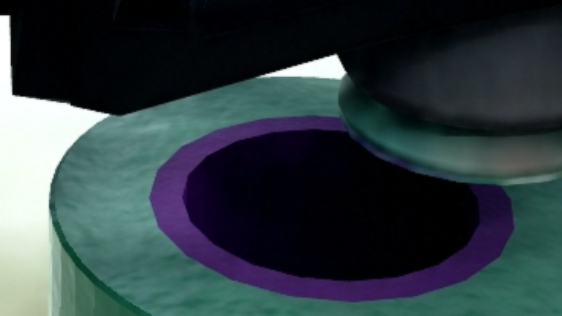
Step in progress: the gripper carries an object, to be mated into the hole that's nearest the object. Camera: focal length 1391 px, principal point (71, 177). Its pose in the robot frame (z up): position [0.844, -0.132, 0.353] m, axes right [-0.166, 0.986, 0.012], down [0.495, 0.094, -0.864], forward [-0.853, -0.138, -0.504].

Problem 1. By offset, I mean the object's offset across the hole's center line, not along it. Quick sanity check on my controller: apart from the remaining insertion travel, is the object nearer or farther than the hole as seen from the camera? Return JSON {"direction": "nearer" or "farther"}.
{"direction": "farther"}
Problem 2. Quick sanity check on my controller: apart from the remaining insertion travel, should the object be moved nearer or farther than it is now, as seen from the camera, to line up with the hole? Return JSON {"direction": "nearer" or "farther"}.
{"direction": "nearer"}
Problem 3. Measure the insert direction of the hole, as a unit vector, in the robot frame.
[0.00, 0.00, -1.00]
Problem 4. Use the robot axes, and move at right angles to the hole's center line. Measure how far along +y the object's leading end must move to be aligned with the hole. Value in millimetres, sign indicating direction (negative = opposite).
-24.2
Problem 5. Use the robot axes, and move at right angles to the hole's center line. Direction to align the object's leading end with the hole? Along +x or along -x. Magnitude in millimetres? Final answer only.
8.9 mm +x
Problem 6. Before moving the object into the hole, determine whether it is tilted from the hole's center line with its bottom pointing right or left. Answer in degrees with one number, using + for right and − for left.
+1
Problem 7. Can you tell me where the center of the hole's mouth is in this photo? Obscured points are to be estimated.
(330, 198)
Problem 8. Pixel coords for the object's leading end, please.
(475, 116)
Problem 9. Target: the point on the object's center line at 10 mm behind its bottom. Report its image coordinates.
(482, 66)
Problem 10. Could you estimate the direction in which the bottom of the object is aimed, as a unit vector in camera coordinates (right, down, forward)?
[0.01, 0.86, 0.51]
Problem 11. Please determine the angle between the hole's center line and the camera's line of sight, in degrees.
60
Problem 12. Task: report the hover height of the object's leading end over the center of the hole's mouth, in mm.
14.5
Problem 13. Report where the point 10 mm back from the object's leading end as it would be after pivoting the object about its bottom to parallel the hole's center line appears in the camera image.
(484, 66)
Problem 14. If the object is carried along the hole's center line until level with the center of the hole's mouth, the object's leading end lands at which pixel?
(462, 186)
